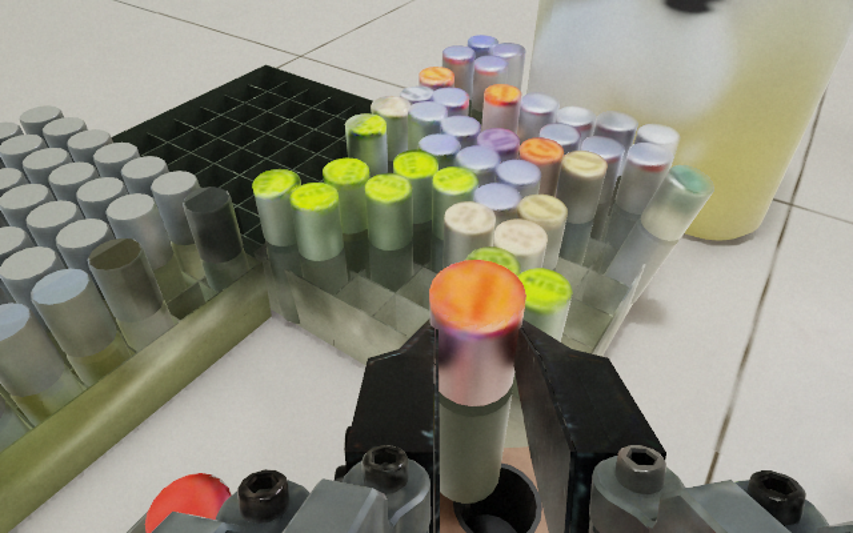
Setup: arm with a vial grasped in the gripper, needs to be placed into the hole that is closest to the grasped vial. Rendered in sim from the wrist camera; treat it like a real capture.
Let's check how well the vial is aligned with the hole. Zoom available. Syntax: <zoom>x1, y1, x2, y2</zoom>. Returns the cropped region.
<zoom>310, 243, 600, 533</zoom>
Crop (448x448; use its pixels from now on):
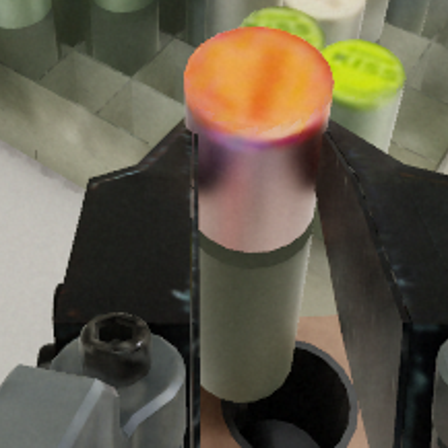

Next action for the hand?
Tilt the vial's top 2 degrees away from the camera, pivoting on its leading end. Move the vial 10.6 mm right and 2.2 mm toward the camera. Then guide it straight in.
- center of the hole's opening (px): x=289, y=401
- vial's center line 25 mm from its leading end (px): x=244, y=286
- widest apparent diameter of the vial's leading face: 102 px
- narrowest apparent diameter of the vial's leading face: 95 px
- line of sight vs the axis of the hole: 27 degrees
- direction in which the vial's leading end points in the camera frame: [0.01, 0.72, 0.69]
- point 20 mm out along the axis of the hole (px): x=299, y=348

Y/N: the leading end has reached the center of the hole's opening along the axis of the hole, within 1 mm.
no
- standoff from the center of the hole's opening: 9.2 mm
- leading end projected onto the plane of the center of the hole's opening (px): x=236, y=379
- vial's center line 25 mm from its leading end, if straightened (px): x=247, y=282
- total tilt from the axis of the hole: 2 degrees
